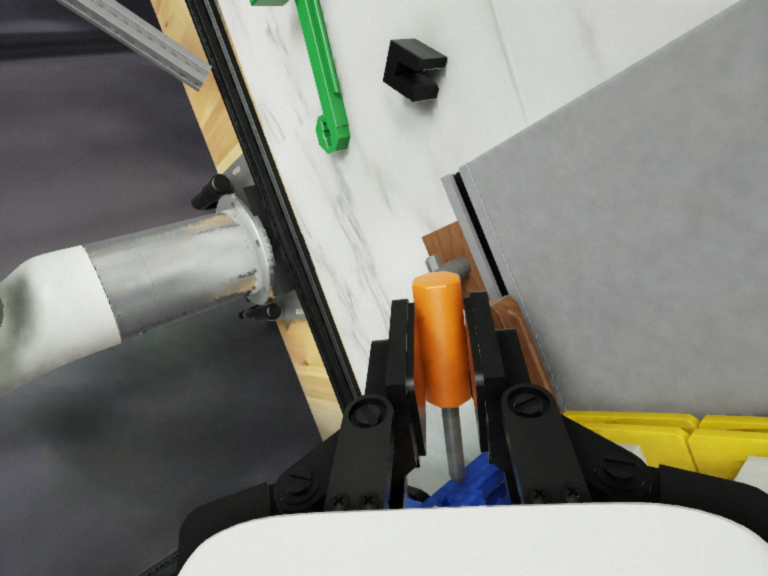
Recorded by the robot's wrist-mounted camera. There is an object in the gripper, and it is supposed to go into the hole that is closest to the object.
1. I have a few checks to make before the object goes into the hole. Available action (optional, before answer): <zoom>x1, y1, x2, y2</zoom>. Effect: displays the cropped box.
<zoom>380, 390, 520, 530</zoom>
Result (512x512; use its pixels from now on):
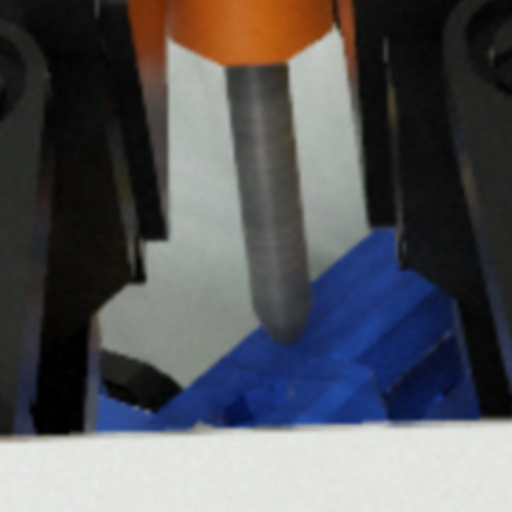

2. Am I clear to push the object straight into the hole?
Not yet. Tilt the object's back end 13° to the left and 16° further from the camera, pivoting on its leading end. Move the object 5.5 mm to the left and 2.6 mm nearer to the camera. Then push it straight in.

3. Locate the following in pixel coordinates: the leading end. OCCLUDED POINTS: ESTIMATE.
[285, 336]

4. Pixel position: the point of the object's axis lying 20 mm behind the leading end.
[266, 165]

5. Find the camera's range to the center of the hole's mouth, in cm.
18.5 cm

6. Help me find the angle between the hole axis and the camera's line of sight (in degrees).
63°

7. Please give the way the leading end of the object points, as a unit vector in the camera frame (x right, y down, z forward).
[0.14, 0.94, 0.30]

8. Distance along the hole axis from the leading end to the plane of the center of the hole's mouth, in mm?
2.9 mm

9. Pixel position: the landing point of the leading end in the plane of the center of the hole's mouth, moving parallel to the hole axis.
[296, 363]

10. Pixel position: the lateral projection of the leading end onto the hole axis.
[239, 370]
